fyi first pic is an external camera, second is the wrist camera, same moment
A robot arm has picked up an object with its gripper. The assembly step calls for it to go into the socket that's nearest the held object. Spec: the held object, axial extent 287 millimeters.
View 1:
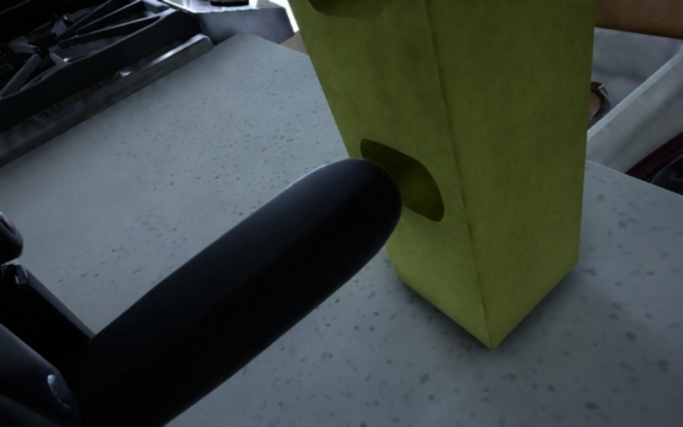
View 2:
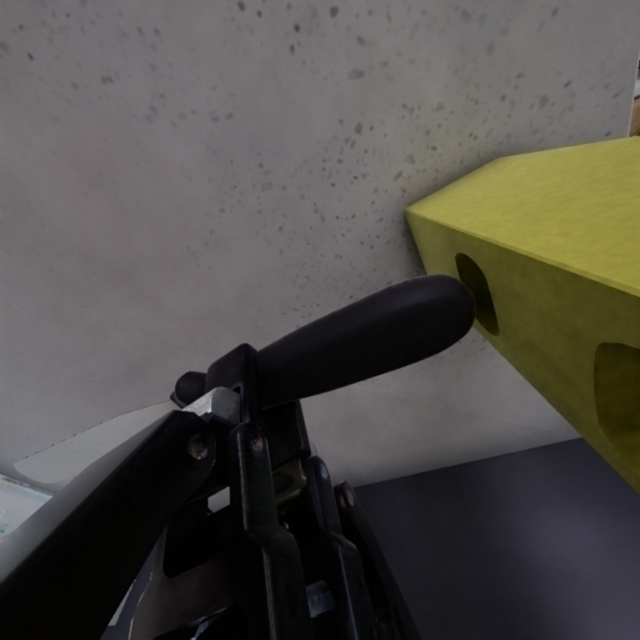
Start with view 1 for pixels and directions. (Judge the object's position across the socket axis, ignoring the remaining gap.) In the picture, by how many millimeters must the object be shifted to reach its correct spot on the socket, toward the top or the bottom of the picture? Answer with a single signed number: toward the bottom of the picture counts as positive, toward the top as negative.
+2.6 mm
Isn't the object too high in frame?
Yes
